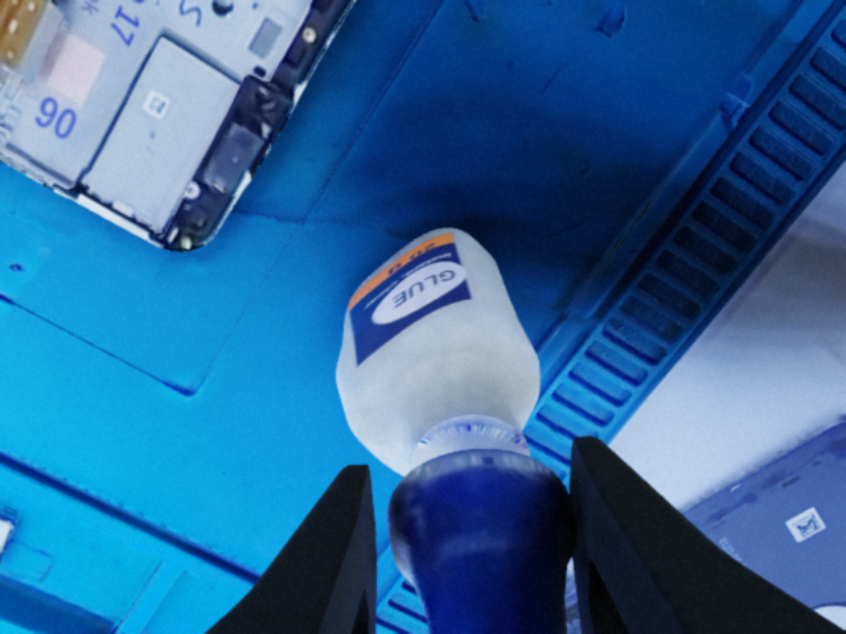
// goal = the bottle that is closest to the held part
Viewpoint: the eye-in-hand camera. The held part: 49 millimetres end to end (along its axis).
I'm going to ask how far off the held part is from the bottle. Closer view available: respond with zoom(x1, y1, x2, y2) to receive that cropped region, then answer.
zoom(250, 224, 660, 634)
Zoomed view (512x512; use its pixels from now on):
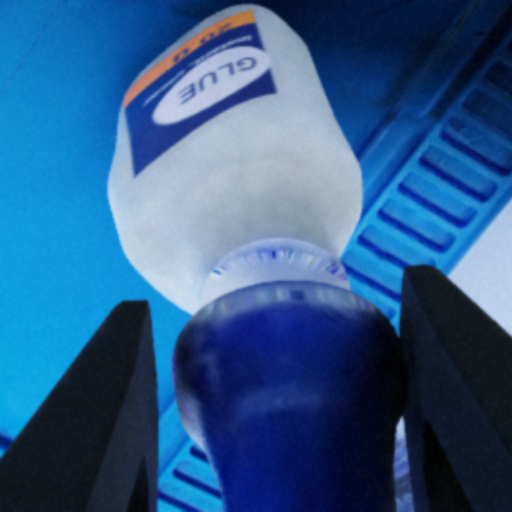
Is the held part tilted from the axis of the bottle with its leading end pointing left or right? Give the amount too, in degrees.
Right, 2°
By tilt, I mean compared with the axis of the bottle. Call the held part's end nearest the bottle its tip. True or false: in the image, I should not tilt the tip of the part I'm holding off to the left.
False
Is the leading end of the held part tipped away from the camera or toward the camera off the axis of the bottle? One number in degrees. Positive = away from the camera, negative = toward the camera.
-11
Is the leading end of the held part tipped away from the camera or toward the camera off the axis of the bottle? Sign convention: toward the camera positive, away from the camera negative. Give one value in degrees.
11
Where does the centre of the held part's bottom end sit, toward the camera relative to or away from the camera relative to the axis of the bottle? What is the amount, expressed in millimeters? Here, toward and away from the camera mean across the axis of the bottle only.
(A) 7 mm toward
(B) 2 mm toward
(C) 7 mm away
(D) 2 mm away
A
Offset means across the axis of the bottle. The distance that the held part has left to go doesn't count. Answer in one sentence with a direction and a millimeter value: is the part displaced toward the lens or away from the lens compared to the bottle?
It is displaced 7 mm toward the lens.
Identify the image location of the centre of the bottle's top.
(275, 300)
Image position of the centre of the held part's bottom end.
(285, 357)
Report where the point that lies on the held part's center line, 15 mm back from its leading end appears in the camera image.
(304, 480)
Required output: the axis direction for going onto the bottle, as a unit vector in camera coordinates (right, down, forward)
[-0.06, -0.38, 0.92]
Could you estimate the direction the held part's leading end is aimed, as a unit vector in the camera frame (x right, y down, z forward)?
[-0.06, -0.55, 0.83]
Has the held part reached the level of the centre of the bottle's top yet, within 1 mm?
No
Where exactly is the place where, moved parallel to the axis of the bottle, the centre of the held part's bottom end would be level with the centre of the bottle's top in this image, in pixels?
(264, 250)
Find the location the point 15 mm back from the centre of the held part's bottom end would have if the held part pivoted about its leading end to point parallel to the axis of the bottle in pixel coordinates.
(305, 456)
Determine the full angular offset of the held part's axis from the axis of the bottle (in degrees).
11°
